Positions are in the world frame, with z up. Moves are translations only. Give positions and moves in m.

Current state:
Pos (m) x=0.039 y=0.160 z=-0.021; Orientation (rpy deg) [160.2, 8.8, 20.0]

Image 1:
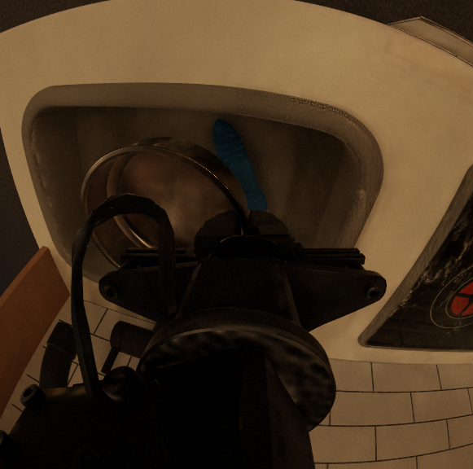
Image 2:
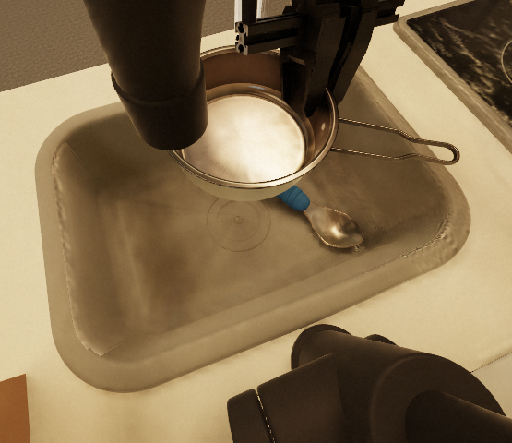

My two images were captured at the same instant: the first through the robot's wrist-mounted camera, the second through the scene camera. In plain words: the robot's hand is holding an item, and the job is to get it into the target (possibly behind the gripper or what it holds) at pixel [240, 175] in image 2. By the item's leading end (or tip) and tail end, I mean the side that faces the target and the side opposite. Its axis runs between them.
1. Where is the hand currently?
x=0.039 y=0.160 z=-0.021

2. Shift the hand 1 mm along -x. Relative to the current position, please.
x=-0.001 y=0.000 z=0.000

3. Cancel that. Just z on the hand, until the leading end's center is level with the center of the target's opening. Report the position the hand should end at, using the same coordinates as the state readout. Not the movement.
x=0.039 y=0.160 z=-0.022
